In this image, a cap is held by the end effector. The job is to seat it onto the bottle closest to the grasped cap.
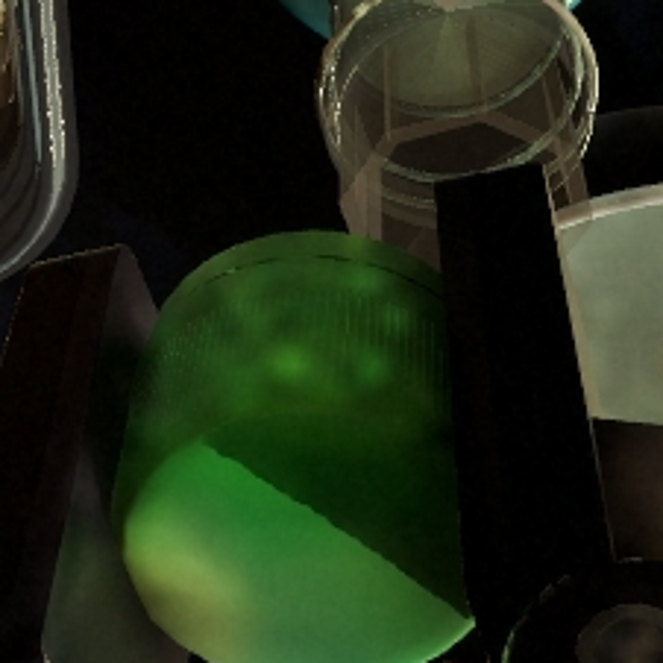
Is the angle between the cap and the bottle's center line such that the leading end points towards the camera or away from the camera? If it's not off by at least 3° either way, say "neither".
away
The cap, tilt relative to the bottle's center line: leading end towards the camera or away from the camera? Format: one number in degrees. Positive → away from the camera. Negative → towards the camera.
4.9
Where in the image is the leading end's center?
(317, 375)
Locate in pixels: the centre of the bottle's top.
(465, 212)
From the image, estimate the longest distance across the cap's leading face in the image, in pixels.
346 px
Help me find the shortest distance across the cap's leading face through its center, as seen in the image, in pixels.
274 px
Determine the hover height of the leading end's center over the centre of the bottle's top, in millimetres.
20.7 mm
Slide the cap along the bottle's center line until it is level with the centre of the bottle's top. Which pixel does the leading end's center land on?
(322, 207)
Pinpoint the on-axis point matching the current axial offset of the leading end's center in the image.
(482, 382)
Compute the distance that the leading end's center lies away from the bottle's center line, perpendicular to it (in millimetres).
11.8 mm
